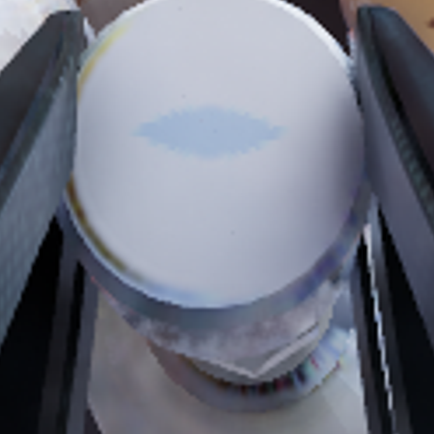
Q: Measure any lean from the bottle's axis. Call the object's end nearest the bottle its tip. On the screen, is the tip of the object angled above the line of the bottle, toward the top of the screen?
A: No
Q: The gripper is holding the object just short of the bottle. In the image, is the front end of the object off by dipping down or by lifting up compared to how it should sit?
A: down
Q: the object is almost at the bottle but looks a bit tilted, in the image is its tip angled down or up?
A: its tip is angled down.
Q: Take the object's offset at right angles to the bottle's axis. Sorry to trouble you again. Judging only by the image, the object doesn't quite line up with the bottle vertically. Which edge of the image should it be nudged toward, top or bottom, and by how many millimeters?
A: Bottom, 1.5 mm
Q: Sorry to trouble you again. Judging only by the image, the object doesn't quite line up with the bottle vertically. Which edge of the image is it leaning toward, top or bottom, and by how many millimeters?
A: Top, 1.5 mm
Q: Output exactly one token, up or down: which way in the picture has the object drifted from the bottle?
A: up
